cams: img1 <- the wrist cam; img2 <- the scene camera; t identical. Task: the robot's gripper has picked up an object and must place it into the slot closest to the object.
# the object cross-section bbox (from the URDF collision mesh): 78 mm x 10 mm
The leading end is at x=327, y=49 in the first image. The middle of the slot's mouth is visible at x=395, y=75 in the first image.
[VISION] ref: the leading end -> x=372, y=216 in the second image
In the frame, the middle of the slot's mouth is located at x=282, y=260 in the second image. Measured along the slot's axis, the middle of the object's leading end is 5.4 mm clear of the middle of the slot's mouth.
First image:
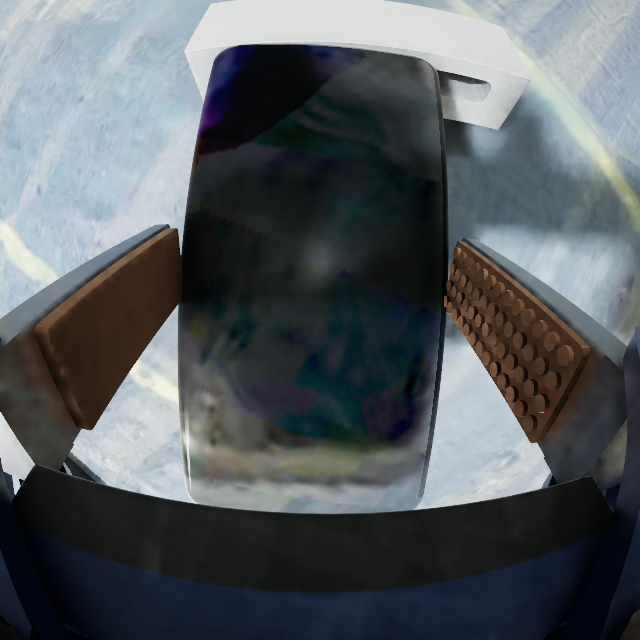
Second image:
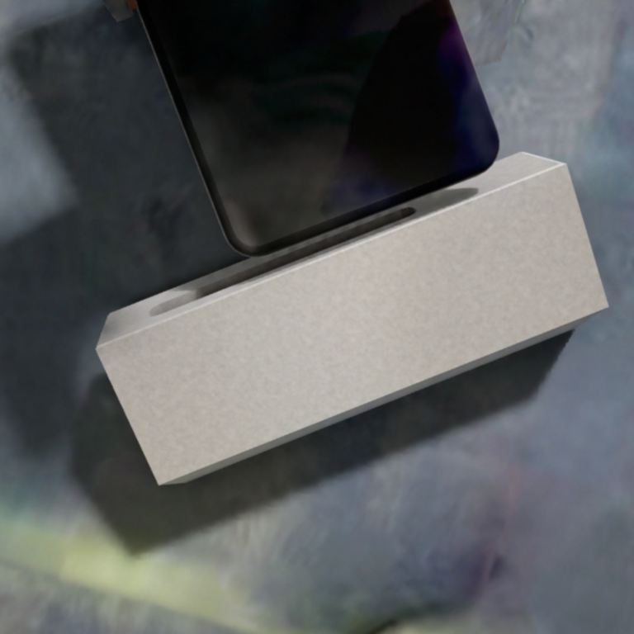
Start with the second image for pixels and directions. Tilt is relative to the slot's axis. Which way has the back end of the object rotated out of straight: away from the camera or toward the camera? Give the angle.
Away from the camera, 13°
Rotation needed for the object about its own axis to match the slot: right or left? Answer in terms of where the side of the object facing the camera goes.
Right
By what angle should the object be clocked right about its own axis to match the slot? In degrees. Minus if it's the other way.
2
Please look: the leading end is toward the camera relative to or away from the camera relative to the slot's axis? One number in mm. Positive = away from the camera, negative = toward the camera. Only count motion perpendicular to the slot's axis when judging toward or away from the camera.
-12.6
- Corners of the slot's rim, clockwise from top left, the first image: x=290, y=57, x=494, y=83, x=482, y=104, x=292, y=82
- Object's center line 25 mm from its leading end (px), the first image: x=324, y=102
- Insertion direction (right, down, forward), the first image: [0.04, -0.98, 0.17]
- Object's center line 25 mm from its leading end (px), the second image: x=339, y=128
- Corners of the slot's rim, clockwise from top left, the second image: x=149, y=307, x=409, y=205, x=419, y=212, x=147, y=319
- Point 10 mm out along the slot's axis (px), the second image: x=269, y=228
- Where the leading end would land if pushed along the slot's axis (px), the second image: x=378, y=234
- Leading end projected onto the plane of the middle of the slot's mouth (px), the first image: x=327, y=42
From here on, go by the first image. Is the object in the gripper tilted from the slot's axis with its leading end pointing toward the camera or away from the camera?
Toward
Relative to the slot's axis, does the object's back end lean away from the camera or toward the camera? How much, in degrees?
12 degrees away
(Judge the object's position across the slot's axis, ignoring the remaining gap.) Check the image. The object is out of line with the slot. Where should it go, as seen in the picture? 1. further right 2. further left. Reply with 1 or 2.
1
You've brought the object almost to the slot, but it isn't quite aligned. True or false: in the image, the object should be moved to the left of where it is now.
False
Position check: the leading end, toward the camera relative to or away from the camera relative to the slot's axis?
Toward
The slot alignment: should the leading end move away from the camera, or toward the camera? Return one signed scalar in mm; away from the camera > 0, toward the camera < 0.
18.1
